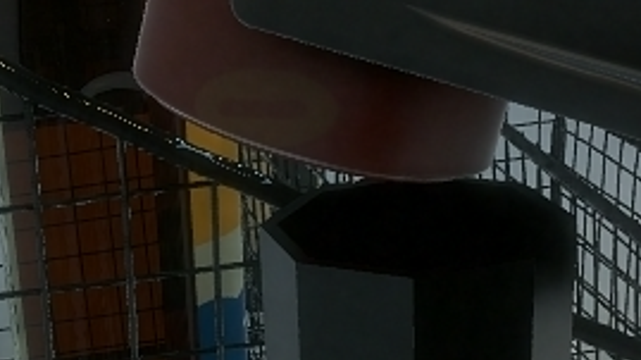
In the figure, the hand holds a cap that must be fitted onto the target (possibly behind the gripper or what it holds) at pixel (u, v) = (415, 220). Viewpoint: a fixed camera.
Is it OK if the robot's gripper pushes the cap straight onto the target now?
Not yet. Tilt the cap's upper end 18° left and 4° toward the camera, pivoting on its leading end. Move the cap 9.2 mm right and 2.2 mm toward the camera. Then guide it straight on.
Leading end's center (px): (306, 128)
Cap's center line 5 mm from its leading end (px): (322, 72)
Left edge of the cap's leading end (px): (129, 81)
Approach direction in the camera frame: [0.08, 0.89, 0.45]
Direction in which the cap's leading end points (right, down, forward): [-0.23, 0.88, 0.41]
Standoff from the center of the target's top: 8.0 mm
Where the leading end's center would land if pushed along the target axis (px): (309, 216)
